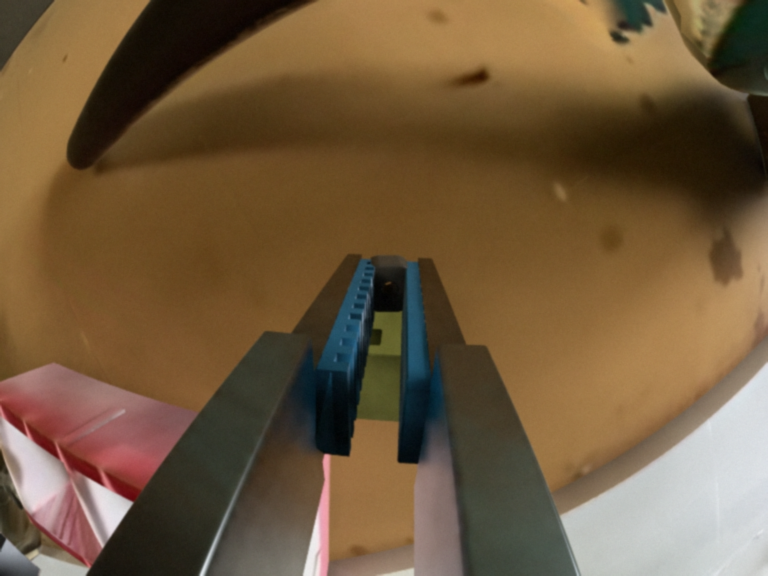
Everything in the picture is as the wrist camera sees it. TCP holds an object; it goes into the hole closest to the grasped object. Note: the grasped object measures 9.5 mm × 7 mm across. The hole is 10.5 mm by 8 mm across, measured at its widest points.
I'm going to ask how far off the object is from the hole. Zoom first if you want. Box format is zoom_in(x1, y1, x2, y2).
zoom_in(290, 240, 480, 430)
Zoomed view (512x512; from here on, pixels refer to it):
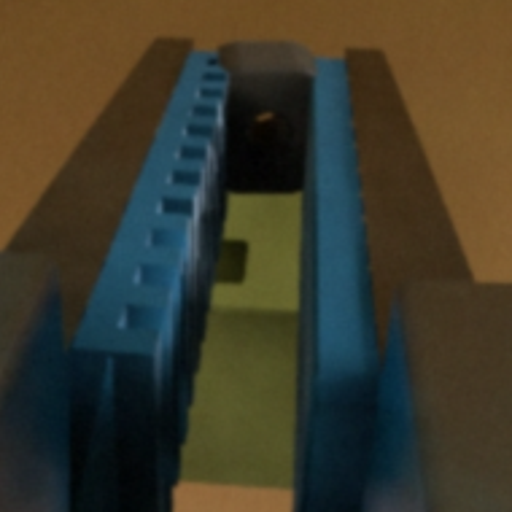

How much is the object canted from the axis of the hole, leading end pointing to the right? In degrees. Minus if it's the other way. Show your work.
Leading end at (261, 177)
10 mm back along its center line: (265, 78)
If it were straight, that would be at (264, 80)
The difference has a component of 1.1 px to the right
At about 11.27 px/mm, that's 1.1 / 11.27 = 0.1 mm
Its tail end leans asin(0.1 / 10) = 1° that way, so its leading end points to the left
Answer: -1

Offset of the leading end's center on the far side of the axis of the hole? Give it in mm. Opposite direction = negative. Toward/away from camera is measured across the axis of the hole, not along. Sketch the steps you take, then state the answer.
Leading end at (261, 177), hole at (197, 258)
Gap along the axis ≈ 14.0 mm
Pushed straight in, it lands at (256, 295)
Its miss has a component of 35.6 px nearer to the camera
Scale that way ≈ 5.78 px/mm
Offset = 35.6 / 5.78 = 6.2 mm
Answer: -6.2

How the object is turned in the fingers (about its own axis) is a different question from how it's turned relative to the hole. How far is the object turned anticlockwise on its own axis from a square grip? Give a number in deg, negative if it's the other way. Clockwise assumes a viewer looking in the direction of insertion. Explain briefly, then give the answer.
Across its leading end, its midline runs from (212, 177) to (309, 177)
Square in the fingers, that would run from (213, 174) to (309, 180)
So it's rolled about 8° anticlockwise
Answer: 8

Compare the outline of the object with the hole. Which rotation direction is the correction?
Clockwise

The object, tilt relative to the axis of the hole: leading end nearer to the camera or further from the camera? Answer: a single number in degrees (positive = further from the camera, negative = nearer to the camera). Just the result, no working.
-2

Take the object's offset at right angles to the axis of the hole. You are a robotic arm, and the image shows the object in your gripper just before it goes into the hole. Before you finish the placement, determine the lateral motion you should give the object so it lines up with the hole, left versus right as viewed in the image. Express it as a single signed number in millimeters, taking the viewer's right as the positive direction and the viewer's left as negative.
-6.2 mm
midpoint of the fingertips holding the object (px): (264, 131)
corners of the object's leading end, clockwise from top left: (211, 160), (304, 159), (314, 195), (214, 196)
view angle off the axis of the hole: 54°
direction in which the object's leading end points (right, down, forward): [-0.04, 0.90, 0.44]
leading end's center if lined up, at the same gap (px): (197, 144)
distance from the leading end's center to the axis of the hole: 8.8 mm
